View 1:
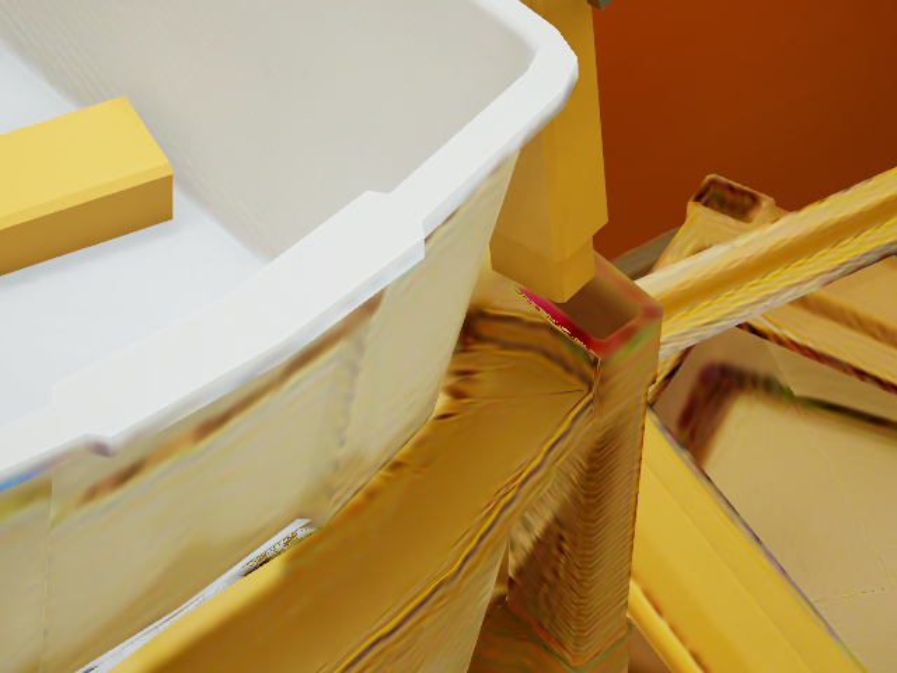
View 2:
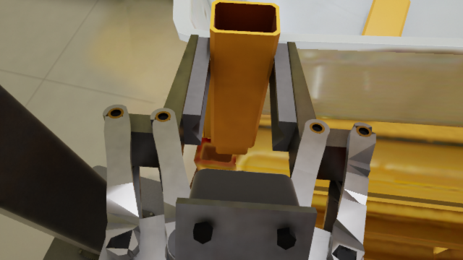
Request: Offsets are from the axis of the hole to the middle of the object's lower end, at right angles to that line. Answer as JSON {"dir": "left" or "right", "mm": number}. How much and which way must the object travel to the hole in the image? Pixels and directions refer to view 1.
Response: {"dir": "right", "mm": 12.5}
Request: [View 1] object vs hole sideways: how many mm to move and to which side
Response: 12.5 mm, right
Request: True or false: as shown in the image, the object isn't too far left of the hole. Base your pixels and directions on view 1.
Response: False
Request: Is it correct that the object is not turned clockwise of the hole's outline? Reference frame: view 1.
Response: Yes
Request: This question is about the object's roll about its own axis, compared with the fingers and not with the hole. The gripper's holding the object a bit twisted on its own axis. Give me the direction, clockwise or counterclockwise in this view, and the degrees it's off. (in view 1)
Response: Counterclockwise, 2°
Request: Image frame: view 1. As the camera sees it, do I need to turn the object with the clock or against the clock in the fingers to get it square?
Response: with
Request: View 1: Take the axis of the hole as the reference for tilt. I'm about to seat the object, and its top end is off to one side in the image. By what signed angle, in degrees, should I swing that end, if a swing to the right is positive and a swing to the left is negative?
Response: 6°
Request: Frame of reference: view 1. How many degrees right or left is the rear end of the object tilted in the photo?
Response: 6° left.
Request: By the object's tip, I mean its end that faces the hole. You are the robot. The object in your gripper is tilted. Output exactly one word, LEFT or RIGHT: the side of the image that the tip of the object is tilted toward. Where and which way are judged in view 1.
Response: RIGHT
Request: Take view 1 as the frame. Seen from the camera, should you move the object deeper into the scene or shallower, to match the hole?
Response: Shallower
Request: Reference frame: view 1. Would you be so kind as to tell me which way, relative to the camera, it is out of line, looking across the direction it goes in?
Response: Away from the camera
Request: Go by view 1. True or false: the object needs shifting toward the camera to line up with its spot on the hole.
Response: True
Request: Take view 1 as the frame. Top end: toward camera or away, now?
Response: away
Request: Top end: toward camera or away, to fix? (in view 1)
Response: toward
